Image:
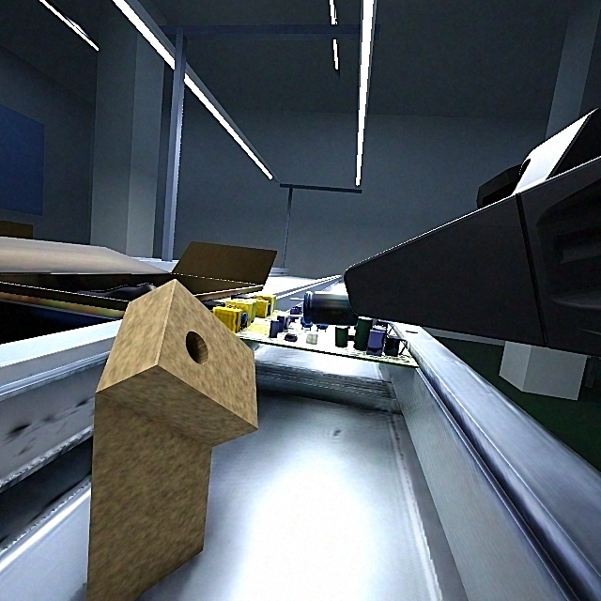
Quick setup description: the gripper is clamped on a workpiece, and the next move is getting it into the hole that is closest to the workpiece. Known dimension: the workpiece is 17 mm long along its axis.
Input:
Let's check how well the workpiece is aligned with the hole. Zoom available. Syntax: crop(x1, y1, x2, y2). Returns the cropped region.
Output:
crop(100, 200, 370, 470)
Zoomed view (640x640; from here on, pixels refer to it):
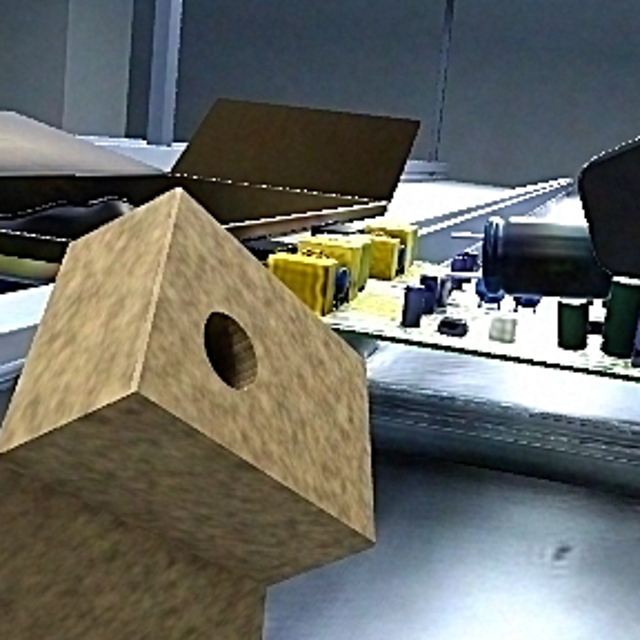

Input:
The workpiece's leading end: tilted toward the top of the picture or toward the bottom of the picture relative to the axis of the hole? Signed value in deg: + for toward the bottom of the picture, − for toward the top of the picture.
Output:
-26

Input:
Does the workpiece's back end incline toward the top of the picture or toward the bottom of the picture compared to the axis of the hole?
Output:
Down
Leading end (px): (448,254)
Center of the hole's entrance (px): (231,350)
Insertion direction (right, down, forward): [-0.89, 0.41, 0.20]
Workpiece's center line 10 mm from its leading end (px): (540,258)

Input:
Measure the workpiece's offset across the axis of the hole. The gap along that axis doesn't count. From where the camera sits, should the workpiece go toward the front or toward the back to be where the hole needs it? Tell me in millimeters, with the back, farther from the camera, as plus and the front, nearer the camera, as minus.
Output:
+4.0 mm
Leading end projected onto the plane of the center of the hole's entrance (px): (214,361)
